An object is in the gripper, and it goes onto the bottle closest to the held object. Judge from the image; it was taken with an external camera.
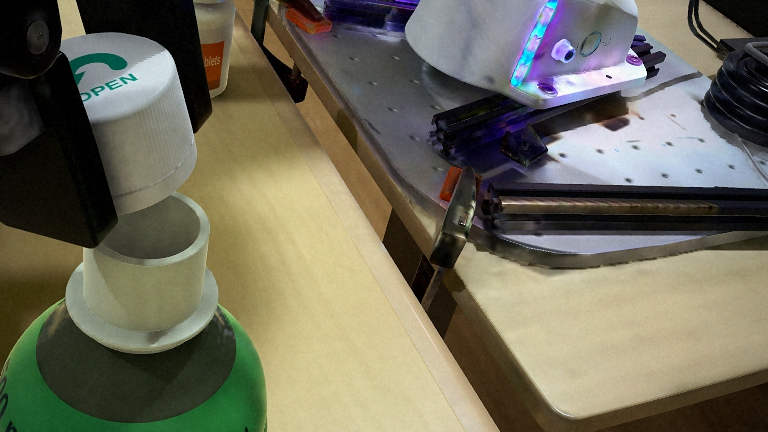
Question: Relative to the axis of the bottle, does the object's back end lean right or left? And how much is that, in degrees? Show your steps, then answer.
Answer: Bottom at (117, 163)
20 mm back along its center line: (91, 77)
If it were straight, that would be at (119, 75)
The difference has a component of 28.2 px left
At about 5.92 px/mm, that's 28.2 / 5.92 = 4.8 mm
Its back end leans asin(4.8 / 20) = 14° that way, so its bottom points right
Answer: 14° left

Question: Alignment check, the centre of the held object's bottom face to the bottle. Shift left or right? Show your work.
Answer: Bottom at (117, 163), bottle at (148, 223)
Gap along the axis ≈ 14.3 mm
Pushed straight on, it lands at (116, 219)
Its miss has a component of 32.0 px left
Scale that way ≈ 5.08 px/mm
Offset = 32.0 / 5.08 = 6.3 mm
Answer: right
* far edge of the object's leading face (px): (119, 117)
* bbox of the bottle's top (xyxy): [83, 185, 209, 265]
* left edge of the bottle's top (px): (82, 221)
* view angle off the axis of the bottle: 49°
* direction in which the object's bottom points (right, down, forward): [0.01, 0.73, 0.69]
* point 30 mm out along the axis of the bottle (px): (154, 100)
